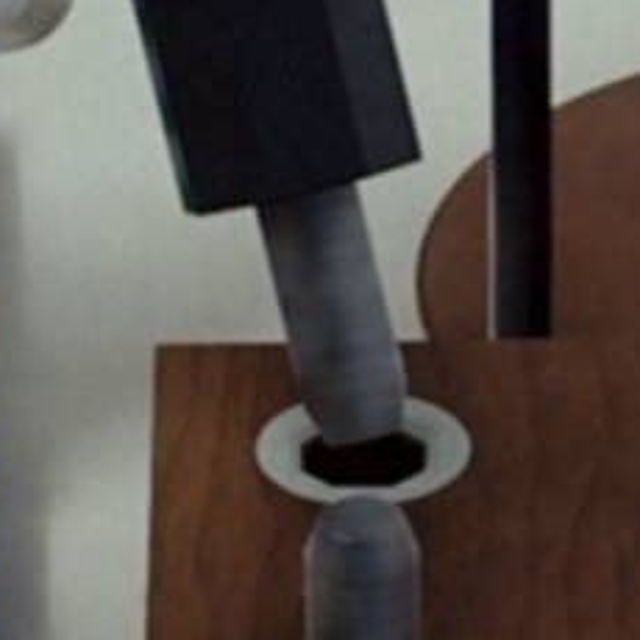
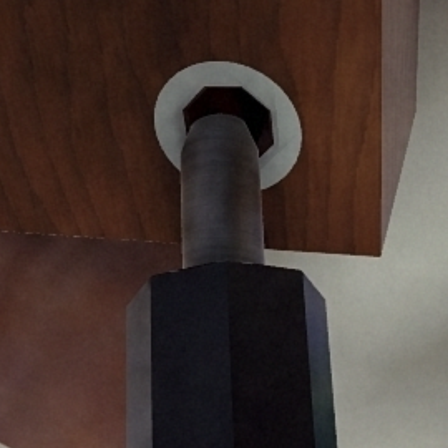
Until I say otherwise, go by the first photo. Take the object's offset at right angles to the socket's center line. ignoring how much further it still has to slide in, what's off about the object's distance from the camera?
it's too close
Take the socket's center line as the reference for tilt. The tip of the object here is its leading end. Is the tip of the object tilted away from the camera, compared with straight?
No
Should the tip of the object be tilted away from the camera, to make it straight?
Yes
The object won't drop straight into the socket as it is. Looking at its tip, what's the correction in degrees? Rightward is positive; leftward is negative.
-12.9°
